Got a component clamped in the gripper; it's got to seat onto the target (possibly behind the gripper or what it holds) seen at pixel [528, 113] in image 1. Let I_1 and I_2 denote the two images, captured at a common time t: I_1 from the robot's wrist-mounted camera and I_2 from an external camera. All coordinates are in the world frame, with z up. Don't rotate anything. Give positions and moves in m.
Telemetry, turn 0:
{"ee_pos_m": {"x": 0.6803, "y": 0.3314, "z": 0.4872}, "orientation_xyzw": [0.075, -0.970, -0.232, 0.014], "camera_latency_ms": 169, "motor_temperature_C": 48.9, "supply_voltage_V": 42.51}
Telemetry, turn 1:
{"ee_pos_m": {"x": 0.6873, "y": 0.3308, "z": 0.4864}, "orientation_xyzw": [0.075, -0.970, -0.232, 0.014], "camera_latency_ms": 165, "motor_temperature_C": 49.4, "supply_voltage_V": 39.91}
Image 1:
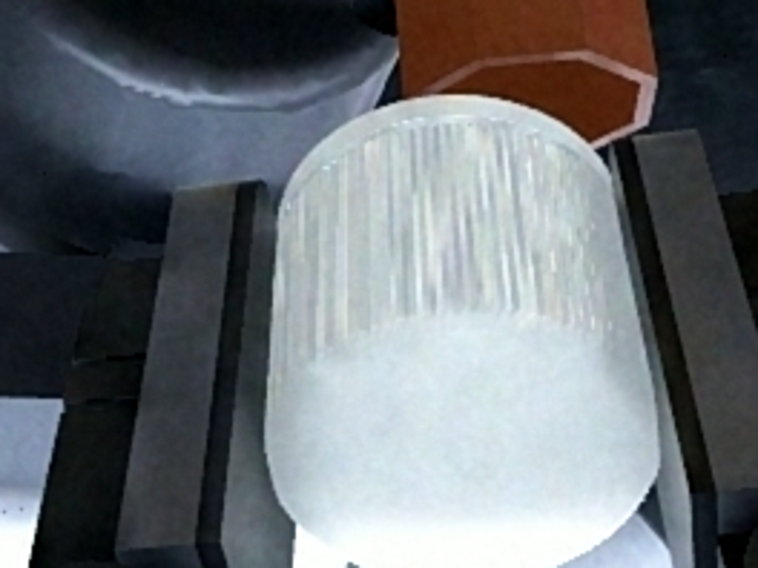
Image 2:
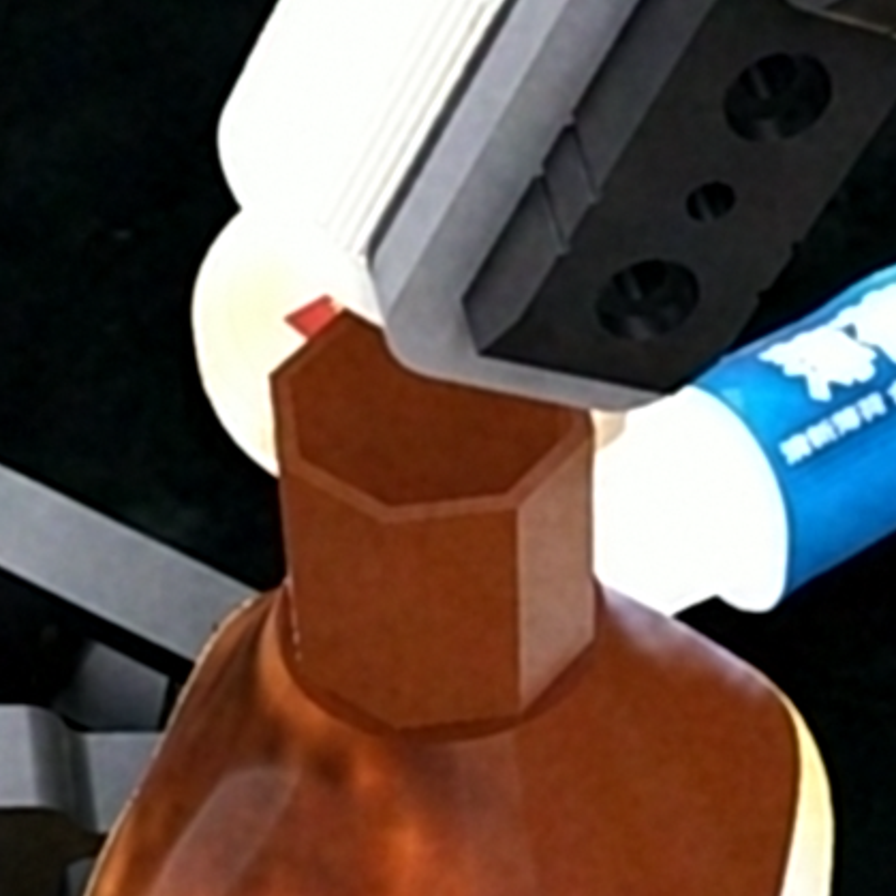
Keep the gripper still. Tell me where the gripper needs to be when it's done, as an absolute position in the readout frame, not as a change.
{"x": 0.6873, "y": 0.3308, "z": 0.4864}

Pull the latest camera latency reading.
165 ms
